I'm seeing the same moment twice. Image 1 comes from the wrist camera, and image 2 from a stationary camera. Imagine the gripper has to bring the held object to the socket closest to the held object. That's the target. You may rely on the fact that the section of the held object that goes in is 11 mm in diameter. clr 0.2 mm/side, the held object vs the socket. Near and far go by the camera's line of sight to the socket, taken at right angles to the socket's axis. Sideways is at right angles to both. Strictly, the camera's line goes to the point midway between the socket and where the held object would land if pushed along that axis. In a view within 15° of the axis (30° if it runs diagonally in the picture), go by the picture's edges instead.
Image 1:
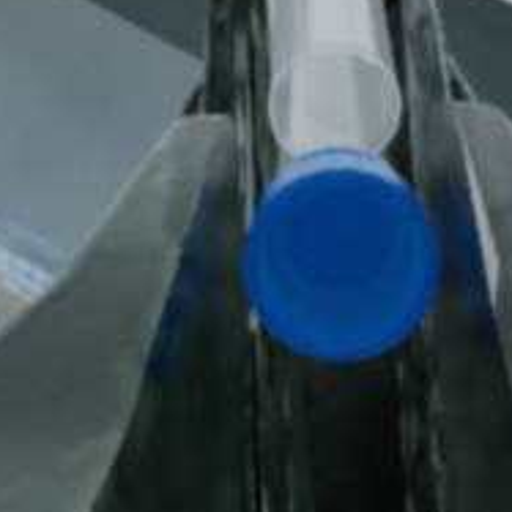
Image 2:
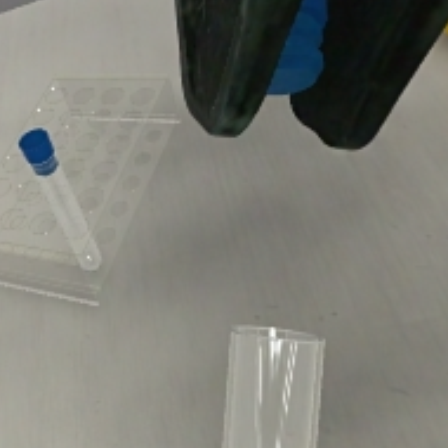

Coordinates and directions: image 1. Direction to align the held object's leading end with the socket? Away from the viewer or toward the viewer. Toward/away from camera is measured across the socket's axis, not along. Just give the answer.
away
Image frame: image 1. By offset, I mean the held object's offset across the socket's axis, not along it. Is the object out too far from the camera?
No
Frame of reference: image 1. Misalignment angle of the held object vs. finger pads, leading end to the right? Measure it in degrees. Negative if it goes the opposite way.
-1
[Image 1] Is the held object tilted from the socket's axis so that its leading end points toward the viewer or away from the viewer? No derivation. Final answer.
away
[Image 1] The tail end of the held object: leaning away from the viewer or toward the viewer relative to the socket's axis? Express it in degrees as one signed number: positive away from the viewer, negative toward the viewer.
-10
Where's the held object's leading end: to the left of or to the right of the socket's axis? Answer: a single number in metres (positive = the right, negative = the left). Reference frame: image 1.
-0.0003
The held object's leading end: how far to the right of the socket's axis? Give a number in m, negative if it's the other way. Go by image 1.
-0.0003
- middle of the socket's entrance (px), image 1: (334, 106)
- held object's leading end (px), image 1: (337, 216)
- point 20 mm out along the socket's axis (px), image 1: (339, 181)
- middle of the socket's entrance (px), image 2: (276, 333)
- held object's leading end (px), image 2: (281, 82)
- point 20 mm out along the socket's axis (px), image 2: (287, 187)
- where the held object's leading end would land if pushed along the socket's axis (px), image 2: (262, 329)
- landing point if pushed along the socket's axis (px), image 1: (329, 77)
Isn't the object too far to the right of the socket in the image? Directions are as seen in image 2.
No
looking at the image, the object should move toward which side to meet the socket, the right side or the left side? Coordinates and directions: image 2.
the right side
